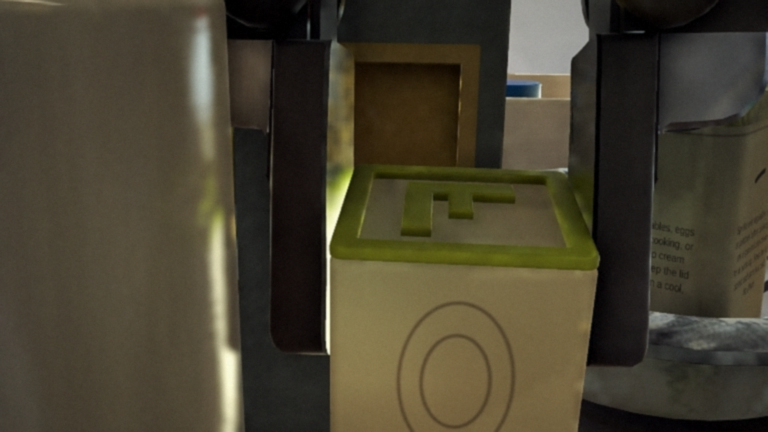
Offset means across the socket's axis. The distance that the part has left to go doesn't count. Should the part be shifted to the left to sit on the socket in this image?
Yes
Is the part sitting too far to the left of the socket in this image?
No
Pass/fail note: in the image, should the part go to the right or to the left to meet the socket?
To the left
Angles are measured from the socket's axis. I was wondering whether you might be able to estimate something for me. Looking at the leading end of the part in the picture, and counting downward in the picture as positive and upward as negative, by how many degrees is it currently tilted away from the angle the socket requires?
-7.0°
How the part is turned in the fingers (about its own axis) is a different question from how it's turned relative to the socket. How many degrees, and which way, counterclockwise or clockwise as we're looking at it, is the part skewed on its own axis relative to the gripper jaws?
2.2 degrees clockwise
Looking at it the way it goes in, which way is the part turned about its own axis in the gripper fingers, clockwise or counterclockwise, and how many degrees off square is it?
2.2° clockwise
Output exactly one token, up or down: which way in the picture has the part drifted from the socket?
down
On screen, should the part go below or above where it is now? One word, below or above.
above
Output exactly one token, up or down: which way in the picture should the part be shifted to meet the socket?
up
